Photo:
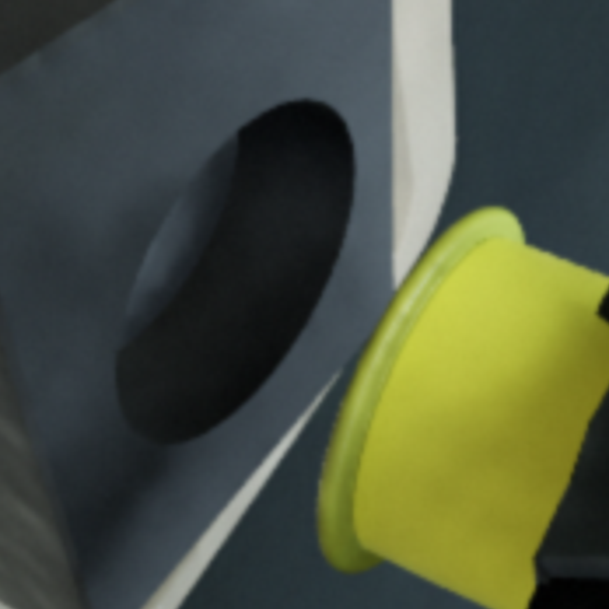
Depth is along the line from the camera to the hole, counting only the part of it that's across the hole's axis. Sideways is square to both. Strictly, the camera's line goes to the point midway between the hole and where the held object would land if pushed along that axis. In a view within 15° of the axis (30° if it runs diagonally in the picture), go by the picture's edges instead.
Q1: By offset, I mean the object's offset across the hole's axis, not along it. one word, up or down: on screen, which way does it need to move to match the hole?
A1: up
